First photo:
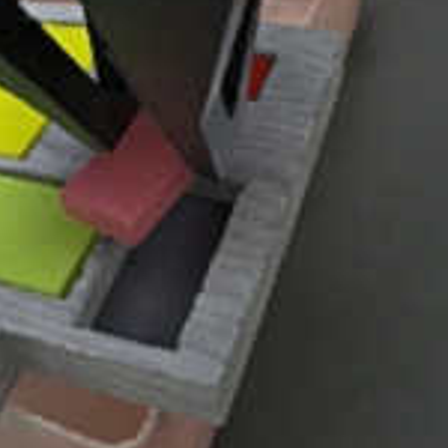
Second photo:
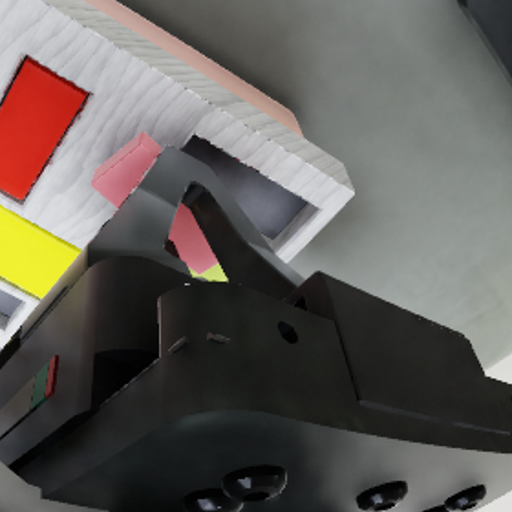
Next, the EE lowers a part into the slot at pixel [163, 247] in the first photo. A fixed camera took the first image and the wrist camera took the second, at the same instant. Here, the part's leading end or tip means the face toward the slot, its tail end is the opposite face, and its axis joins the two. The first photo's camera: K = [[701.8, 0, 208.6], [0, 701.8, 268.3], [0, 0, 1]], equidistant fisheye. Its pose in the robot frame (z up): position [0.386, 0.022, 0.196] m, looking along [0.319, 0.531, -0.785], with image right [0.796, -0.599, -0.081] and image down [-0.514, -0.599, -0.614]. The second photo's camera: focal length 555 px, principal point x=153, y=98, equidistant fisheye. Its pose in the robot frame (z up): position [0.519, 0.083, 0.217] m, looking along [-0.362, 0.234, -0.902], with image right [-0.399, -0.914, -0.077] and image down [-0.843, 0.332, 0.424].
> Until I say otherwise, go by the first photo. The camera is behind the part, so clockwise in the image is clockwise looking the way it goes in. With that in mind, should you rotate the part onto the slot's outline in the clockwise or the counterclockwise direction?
Rotate it in the counterclockwise direction.
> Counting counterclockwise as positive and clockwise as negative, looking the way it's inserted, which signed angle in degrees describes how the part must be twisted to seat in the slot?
14°
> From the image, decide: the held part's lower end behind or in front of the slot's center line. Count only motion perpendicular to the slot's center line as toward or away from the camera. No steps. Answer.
behind
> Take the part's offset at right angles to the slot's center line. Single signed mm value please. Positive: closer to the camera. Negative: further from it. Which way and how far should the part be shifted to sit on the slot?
19
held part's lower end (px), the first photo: x=158, y=166
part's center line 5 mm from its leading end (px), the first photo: x=155, y=149
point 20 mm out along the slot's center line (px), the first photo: x=149, y=178
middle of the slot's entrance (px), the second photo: x=237, y=200
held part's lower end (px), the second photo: x=173, y=199
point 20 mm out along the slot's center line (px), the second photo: x=241, y=244
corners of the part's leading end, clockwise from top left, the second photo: x=93, y=169, x=143, y=129, x=248, y=226, x=199, y=259
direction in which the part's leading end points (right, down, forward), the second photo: [0.07, -0.44, 0.90]
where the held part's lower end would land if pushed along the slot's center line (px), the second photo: x=174, y=189
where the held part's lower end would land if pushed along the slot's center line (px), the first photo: x=161, y=183
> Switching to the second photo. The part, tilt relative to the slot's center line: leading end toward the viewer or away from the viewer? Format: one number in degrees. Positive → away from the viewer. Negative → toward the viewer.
-1
